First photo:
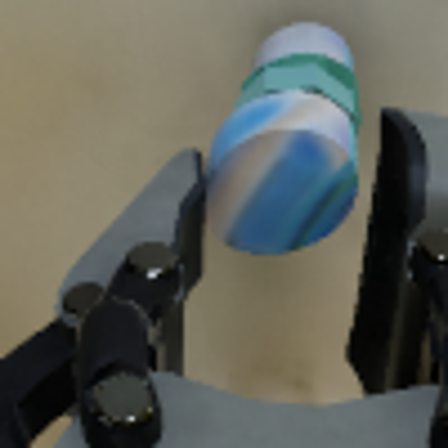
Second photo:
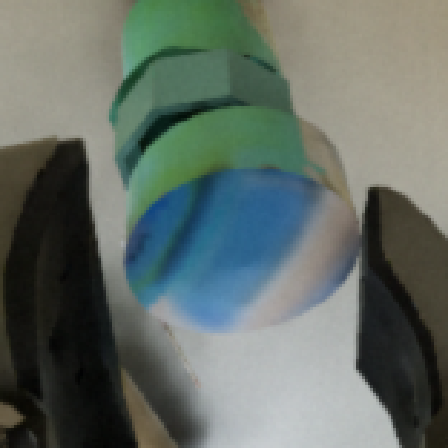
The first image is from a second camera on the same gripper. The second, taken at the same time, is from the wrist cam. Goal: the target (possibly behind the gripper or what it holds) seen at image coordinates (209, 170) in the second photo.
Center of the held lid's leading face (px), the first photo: [281, 152]
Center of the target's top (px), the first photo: [296, 142]
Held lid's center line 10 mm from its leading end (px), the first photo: [282, 182]
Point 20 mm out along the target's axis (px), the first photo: [298, 193]
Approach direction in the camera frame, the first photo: [0.00, -0.38, 0.92]
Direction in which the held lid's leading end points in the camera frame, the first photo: [-0.01, -0.47, 0.88]
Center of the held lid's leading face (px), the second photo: [233, 196]
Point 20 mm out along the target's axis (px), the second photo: [213, 277]
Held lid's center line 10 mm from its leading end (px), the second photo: [235, 245]
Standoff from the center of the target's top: 5 mm
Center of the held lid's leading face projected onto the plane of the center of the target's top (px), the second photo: [232, 170]
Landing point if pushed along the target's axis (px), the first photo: [281, 140]
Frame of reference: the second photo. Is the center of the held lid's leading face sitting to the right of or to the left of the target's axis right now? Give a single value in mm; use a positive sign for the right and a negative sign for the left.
3
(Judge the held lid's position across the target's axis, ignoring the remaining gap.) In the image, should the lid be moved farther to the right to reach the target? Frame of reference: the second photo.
No
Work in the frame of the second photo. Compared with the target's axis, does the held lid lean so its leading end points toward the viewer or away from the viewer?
Away
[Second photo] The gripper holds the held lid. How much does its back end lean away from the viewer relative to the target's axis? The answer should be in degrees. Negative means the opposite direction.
-5
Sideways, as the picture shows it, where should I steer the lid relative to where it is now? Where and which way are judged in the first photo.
Further right
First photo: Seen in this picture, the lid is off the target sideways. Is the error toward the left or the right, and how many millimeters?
Toward the left, 3 mm
